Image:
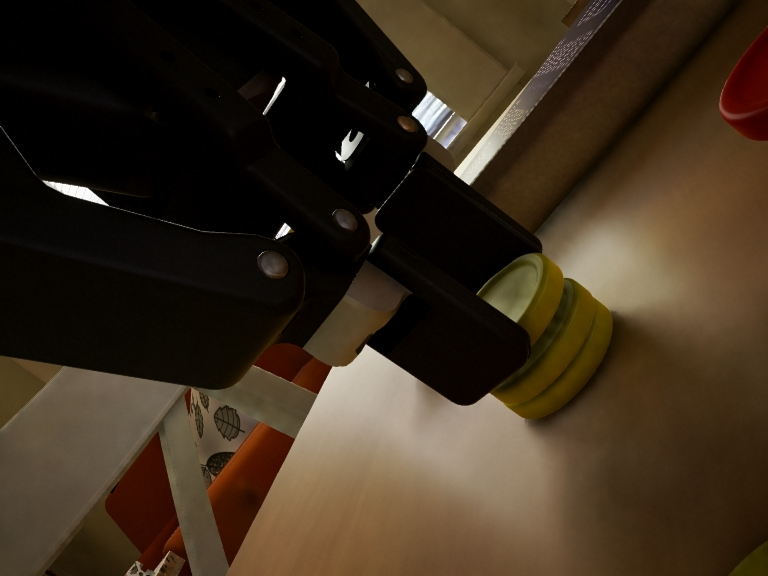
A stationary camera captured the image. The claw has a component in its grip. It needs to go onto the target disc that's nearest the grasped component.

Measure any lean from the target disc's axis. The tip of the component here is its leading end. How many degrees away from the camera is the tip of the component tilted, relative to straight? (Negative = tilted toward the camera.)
5°
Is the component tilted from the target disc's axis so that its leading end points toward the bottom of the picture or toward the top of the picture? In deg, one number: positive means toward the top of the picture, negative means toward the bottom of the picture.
-1
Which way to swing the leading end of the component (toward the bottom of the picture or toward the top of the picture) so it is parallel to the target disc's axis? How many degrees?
up, 1 degree
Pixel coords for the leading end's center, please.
[512, 321]
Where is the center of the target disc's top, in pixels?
[525, 332]
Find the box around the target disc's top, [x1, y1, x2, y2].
[480, 276, 576, 391]
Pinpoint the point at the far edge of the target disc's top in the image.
[507, 318]
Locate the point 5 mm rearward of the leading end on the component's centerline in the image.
[496, 309]
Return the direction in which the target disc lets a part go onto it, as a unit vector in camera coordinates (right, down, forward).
[0.80, 0.58, 0.13]
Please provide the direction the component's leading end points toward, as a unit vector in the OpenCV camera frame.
[0.78, 0.59, 0.21]
